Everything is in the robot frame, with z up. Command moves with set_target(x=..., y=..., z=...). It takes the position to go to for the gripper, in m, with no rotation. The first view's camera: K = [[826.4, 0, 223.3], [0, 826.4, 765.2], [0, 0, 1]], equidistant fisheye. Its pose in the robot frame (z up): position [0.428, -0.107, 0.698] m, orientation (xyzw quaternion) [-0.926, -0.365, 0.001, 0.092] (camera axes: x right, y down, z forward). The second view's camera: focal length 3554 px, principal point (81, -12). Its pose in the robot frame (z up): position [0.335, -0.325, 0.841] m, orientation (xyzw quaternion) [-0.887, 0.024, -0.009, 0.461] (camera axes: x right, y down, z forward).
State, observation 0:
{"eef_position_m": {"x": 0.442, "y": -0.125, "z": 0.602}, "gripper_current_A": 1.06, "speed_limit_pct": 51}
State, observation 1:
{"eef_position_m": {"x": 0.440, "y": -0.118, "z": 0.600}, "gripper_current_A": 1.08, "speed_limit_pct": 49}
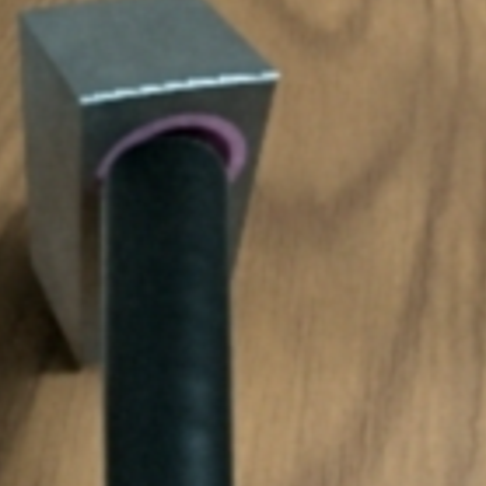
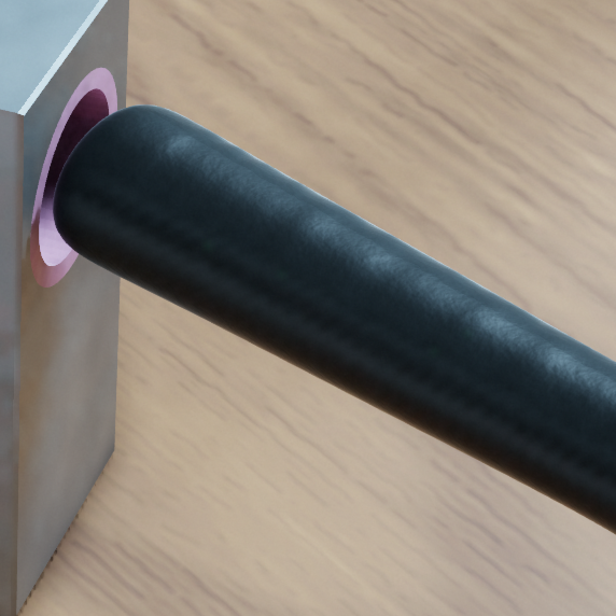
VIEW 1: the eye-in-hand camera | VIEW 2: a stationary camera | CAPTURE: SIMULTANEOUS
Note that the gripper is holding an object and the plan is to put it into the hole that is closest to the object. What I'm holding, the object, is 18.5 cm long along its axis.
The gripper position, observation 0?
{"x": 0.442, "y": -0.125, "z": 0.602}
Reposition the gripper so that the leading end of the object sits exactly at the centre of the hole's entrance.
set_target(x=0.438, y=-0.115, z=0.596)
